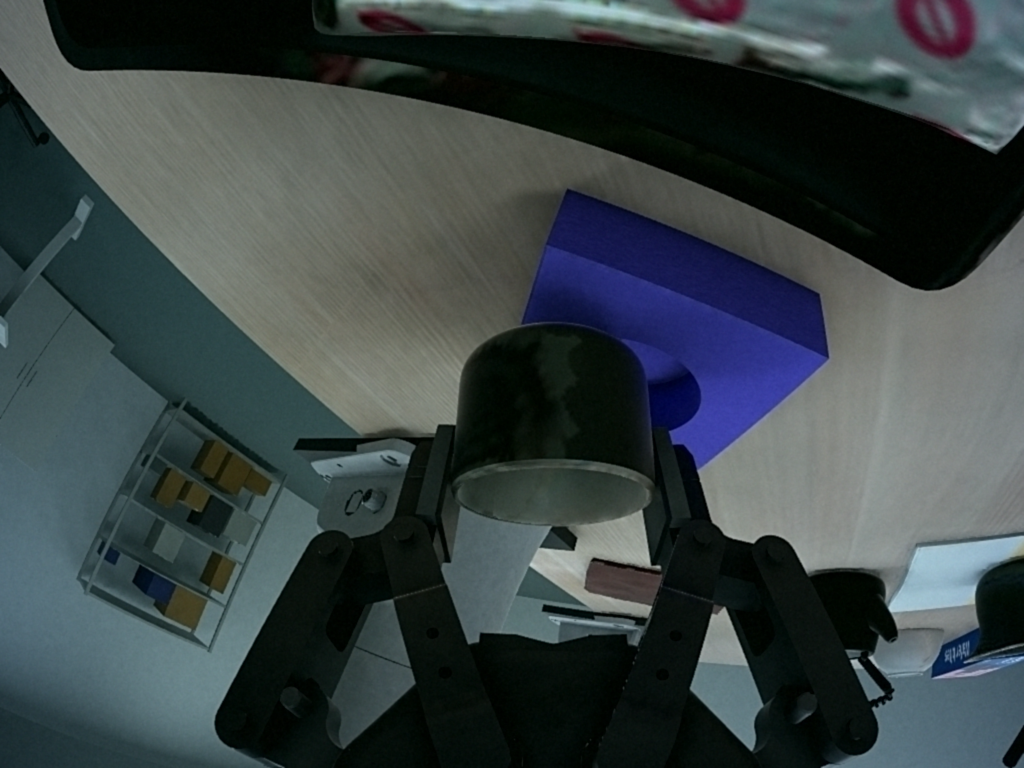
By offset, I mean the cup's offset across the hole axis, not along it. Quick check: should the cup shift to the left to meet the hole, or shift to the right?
It should shift to the right.
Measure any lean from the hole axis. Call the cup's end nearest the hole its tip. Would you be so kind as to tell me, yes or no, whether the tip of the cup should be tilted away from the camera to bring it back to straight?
Yes
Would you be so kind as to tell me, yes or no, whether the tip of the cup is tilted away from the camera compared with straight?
No
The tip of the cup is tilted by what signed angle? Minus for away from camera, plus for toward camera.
+3°
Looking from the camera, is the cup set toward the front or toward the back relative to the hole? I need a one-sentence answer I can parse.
It is set toward the front.
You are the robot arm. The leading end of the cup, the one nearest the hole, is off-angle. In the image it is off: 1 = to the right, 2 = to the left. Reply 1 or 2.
2
